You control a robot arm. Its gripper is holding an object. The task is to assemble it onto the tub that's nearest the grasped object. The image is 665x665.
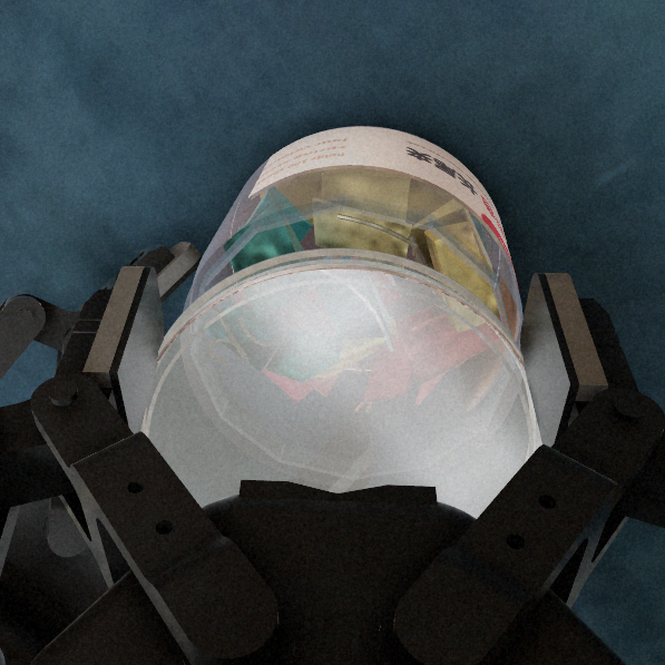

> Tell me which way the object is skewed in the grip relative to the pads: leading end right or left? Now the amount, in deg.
2 degrees left

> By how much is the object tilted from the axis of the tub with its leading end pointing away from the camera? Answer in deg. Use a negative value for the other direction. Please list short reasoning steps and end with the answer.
Leading end at (335, 436)
10 mm back along its center line: (336, 458)
If it were straight, that would be at (331, 463)
The difference has a component of 5.2 px toward the camera
At about 3.15 px/mm, that's 5.2 / 3.15 = 1.7 mm
Its rear end leans asin(1.7 / 10) = 10° that way, so its leading end points away from the camera
Answer: 10

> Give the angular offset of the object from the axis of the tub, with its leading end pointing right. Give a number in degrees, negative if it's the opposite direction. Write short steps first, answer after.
Leading end at (335, 436)
10 mm back along its center line: (336, 458)
If it were straight, that would be at (331, 463)
The difference has a component of 3.8 px right
At about 4.16 px/mm, that's 3.8 / 4.16 = 0.9 mm
Its rear end leans asin(0.9 / 10) = 5° that way, so its leading end points left
Answer: -5

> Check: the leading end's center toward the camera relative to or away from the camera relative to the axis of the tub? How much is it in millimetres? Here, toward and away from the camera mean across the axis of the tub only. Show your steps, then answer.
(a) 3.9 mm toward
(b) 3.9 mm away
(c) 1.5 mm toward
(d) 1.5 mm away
Leading end at (335, 436), tub at (347, 356)
Gap along the axis ≈ 31.2 mm
Pushed straight on, it lands at (345, 367)
Its miss has a component of 11.3 px away from the camera
Scale that way ≈ 2.91 px/mm
Offset = 11.3 / 2.91 = 3.9 mm
Answer: b

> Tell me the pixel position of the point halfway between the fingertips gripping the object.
(340, 289)

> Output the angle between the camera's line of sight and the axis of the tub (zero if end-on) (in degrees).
34

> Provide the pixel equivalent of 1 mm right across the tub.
3.6

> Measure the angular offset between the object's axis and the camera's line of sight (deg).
30
